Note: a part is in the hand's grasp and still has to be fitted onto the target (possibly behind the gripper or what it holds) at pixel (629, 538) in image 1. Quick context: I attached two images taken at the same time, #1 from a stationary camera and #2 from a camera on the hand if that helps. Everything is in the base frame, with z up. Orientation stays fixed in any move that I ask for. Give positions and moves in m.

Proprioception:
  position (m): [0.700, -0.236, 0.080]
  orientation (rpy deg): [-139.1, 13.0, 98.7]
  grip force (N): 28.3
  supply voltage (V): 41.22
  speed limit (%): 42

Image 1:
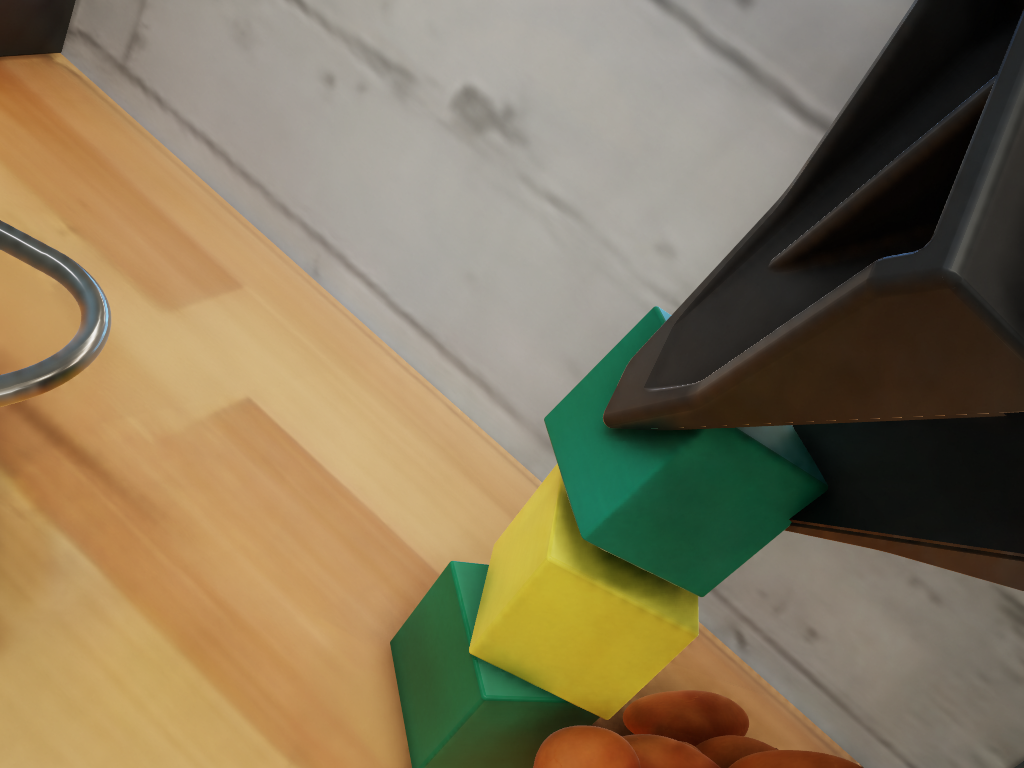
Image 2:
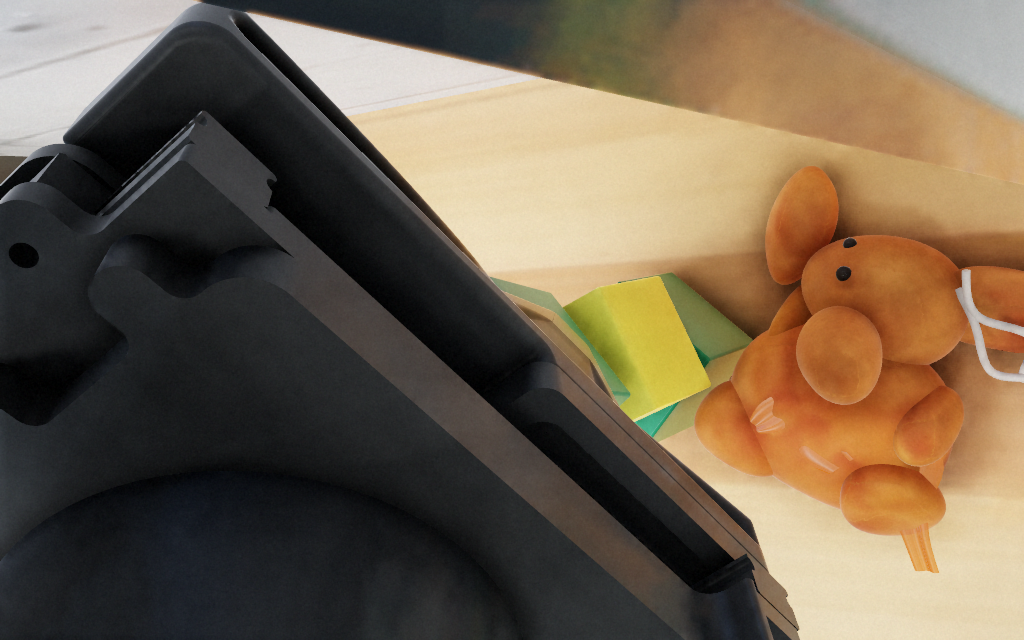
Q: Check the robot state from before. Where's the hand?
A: [0.700, -0.236, 0.080]

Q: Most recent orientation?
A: [-139.1, 13.0, 98.7]

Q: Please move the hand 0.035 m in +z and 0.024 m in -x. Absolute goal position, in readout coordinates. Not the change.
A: [0.676, -0.236, 0.115]

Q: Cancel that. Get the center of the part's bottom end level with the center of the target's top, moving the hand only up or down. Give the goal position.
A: [0.700, -0.236, 0.075]
